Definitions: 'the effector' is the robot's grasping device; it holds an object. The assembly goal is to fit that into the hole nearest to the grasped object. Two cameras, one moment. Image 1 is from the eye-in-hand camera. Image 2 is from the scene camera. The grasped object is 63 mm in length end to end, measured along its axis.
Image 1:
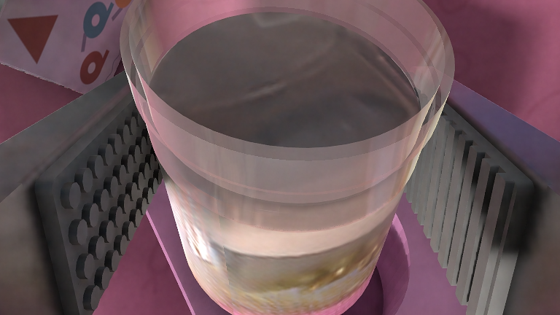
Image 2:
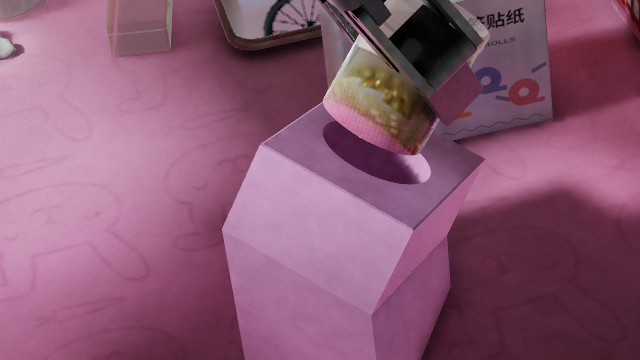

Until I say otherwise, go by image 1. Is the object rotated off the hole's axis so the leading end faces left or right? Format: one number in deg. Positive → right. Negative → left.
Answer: 1

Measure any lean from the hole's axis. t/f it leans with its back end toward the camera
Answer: false

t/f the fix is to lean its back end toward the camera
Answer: true

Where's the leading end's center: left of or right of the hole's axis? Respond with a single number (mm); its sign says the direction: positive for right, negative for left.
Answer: -9.6

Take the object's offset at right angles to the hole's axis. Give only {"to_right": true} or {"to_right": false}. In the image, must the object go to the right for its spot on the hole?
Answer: {"to_right": true}

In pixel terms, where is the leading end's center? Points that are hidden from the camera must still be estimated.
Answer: x=278, y=229

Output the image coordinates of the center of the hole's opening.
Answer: x=312, y=241

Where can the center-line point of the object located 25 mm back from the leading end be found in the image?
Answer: x=280, y=170

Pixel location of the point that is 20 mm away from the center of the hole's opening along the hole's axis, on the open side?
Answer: x=319, y=208

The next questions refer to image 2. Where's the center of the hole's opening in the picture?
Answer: x=376, y=151

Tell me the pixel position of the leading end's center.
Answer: x=371, y=126

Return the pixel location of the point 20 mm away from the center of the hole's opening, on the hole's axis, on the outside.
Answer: x=394, y=114

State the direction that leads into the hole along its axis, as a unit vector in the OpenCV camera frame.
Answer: [-0.39, 0.83, 0.39]

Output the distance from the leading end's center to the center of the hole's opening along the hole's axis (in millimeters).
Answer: 7.5

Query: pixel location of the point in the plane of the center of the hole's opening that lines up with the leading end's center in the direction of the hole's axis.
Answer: x=365, y=140

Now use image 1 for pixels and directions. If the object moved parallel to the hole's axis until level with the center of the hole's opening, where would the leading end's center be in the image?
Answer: x=278, y=240

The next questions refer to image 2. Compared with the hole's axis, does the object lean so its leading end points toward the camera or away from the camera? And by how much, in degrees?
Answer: 5 deg toward
